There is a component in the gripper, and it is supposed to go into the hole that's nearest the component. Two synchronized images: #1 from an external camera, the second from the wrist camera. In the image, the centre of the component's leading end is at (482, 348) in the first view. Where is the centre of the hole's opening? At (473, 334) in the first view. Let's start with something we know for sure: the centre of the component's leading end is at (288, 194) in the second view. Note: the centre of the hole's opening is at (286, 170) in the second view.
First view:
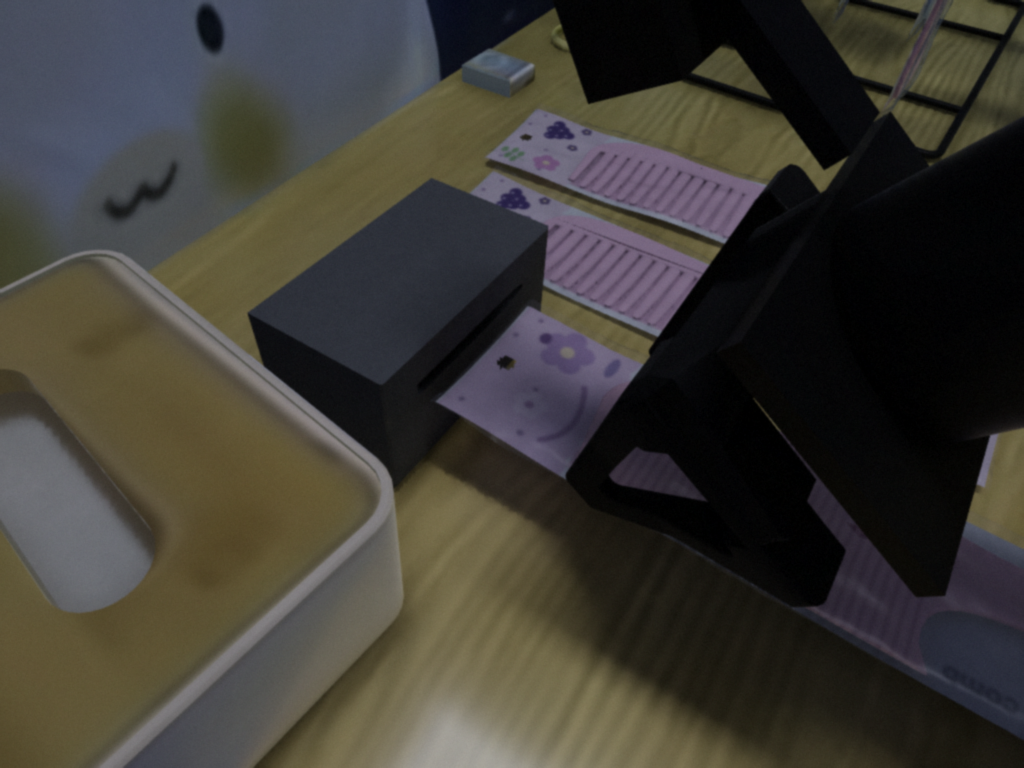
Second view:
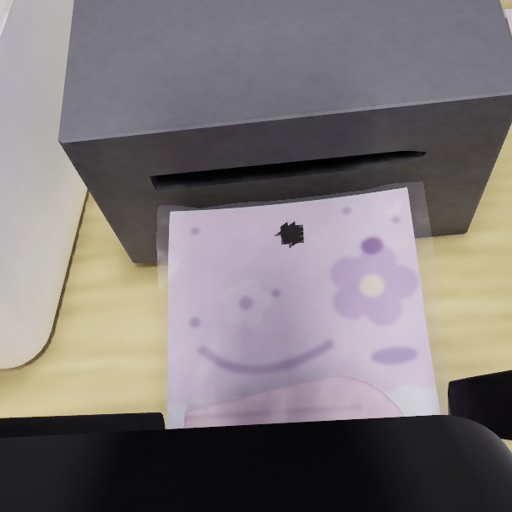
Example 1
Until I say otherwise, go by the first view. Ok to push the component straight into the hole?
No. Move the component 3 mm toward the top of the picture and 4 mm to the near side. Then push it straight in.
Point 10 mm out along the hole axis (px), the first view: (497, 346)
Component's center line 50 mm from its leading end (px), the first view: (604, 409)
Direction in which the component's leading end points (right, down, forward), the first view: [-0.84, -0.43, 0.32]
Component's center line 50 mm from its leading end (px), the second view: (304, 391)
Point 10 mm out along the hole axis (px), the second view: (288, 205)
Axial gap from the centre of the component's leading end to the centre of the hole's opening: 4 mm
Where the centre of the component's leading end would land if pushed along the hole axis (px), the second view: (287, 182)
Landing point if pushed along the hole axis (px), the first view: (474, 344)

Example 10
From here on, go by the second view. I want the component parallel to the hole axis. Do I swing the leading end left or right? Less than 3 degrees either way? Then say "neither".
neither
